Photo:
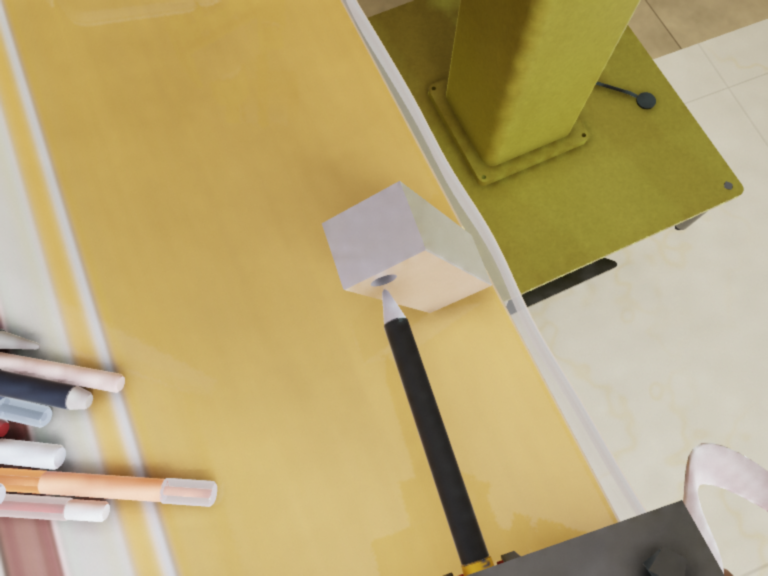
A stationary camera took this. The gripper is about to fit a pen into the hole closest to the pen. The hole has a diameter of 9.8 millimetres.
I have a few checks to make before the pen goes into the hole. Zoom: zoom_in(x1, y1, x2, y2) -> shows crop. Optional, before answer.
zoom_in(330, 250, 450, 370)
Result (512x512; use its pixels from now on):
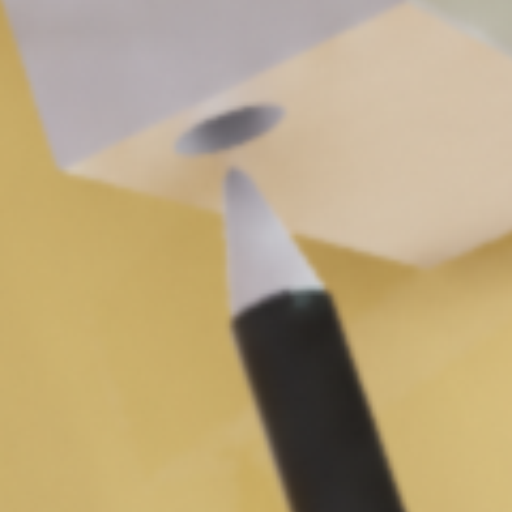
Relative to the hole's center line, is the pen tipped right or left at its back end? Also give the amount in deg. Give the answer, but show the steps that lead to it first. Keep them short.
Leading end at [232, 168]
20 mm back along its center line: [303, 381]
If it were straight, that would be at [307, 384]
The difference has a component of 2.7 px left
At about 11.96 px/mm, that's 2.7 / 11.96 = 0.2 mm
Its back end leans asin(0.2 / 20) = 1° that way, so its leading end points right
=> Left, 1°
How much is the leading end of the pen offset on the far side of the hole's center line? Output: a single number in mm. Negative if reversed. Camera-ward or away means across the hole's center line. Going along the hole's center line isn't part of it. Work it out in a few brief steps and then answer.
Leading end at [232, 168], hole at [229, 130]
Gap along the axis ≈ 0.7 mm
Pushed straight in, it lands at [229, 160]
Its miss has a component of 28.5 px away from the camera
Scale that way ≈ 3.44 px/mm
Offset = 28.5 / 3.44 = 8.3 mm
=> 8.3
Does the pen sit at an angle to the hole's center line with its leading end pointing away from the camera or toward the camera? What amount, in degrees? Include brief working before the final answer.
Leading end at [232, 168]
20 mm back along its center line: [303, 381]
If it were straight, that would be at [307, 384]
The difference has a component of 3.3 px toward the camera
At about 2.32 px/mm, that's 3.3 / 2.32 = 1.4 mm
Its back end leans asin(1.4 / 20) = 4° that way, so its leading end points away from the camera
=> Away, 4°
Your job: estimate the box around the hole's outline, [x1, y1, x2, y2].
[173, 104, 285, 155]
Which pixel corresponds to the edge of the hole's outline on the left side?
[173, 150]
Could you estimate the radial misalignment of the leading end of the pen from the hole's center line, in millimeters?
8.3 mm
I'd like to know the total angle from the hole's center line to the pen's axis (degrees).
4°
